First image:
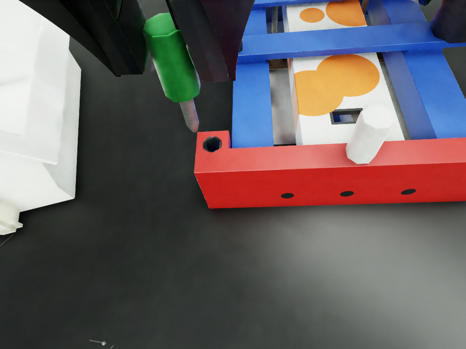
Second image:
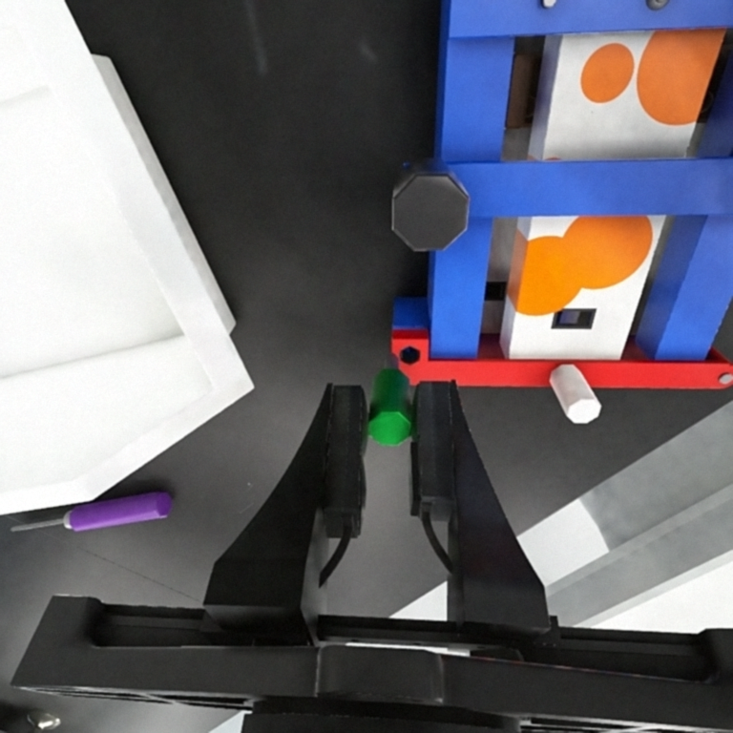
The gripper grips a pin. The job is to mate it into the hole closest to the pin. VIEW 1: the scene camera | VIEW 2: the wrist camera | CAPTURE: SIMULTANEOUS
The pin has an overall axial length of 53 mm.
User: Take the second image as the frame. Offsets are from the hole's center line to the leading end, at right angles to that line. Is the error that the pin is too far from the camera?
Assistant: No
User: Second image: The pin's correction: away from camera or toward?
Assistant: Away from the camera.
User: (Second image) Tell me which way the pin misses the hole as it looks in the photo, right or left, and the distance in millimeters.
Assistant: Left, 7.6 millimeters
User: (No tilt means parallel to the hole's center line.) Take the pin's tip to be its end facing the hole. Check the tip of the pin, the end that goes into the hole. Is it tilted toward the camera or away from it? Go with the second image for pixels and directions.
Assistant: Away from it
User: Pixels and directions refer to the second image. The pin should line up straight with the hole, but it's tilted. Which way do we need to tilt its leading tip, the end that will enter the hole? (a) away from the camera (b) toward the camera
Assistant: b
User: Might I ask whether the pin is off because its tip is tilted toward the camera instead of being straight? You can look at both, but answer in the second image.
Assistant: No
